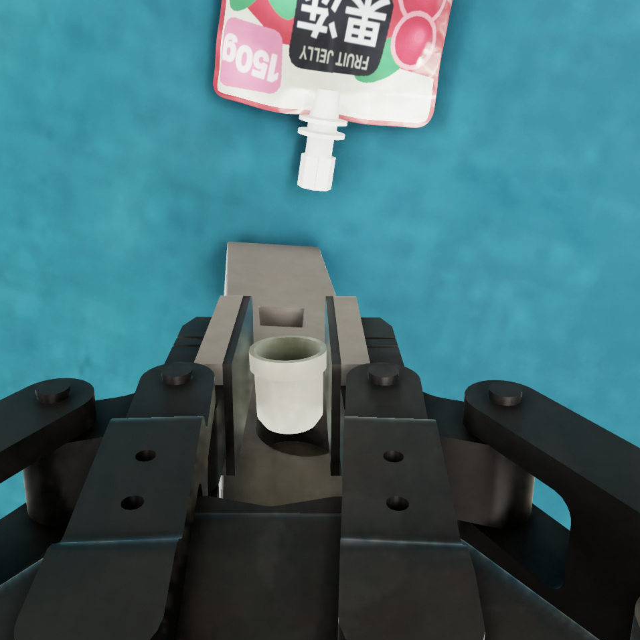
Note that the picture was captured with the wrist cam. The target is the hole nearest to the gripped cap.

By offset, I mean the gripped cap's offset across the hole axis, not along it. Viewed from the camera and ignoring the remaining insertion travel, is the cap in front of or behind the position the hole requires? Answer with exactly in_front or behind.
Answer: in_front

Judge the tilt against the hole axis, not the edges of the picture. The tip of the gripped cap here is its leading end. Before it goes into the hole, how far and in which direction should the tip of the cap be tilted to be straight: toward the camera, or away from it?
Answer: 6° away from the camera

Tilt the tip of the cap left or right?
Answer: Left

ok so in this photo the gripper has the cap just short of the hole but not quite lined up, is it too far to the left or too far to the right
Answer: too far to the left

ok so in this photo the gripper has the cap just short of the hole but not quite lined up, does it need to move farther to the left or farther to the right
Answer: farther to the right

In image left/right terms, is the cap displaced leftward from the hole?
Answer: Yes
